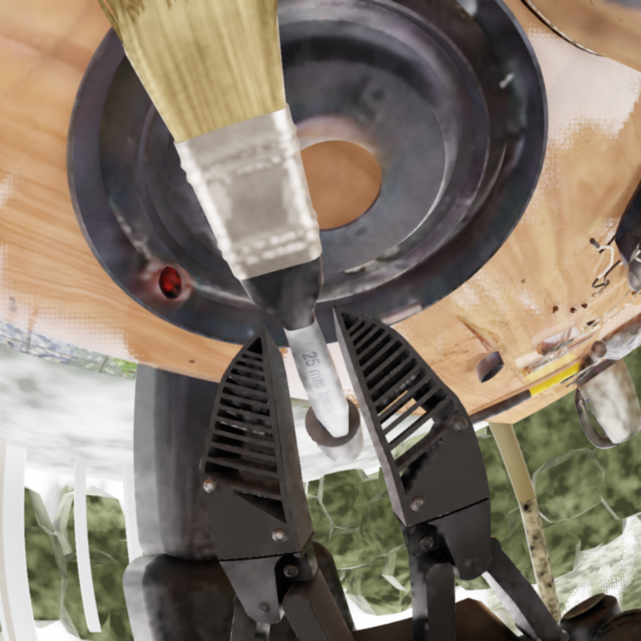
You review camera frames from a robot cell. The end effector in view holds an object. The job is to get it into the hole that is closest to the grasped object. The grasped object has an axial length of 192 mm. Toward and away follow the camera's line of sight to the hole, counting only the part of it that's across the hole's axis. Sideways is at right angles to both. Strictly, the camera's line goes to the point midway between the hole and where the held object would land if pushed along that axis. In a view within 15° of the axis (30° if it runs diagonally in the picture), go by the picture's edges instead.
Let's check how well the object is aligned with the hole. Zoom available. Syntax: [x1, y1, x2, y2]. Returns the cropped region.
[300, 380, 400, 480]
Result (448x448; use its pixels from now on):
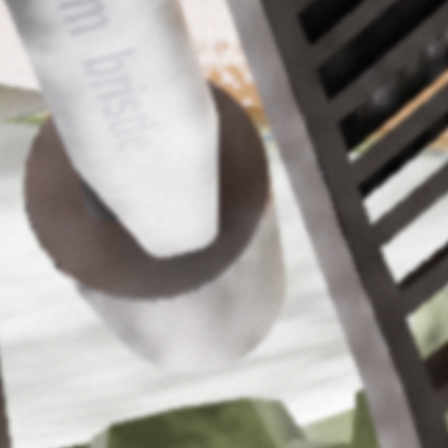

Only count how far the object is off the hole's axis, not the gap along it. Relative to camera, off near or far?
Near

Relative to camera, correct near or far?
Far

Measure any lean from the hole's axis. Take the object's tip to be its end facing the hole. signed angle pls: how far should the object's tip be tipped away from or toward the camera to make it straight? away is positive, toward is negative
+6°

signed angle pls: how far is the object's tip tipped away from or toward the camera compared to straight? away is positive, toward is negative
-6°

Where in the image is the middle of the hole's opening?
(144, 179)

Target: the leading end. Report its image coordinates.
(178, 229)

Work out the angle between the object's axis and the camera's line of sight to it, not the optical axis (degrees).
21

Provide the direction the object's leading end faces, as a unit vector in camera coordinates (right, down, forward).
[0.17, 0.62, 0.76]

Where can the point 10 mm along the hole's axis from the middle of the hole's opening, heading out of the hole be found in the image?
(134, 157)

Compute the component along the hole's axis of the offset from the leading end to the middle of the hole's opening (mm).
3

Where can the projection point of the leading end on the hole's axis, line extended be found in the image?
(141, 172)

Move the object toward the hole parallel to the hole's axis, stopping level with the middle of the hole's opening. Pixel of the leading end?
(181, 235)
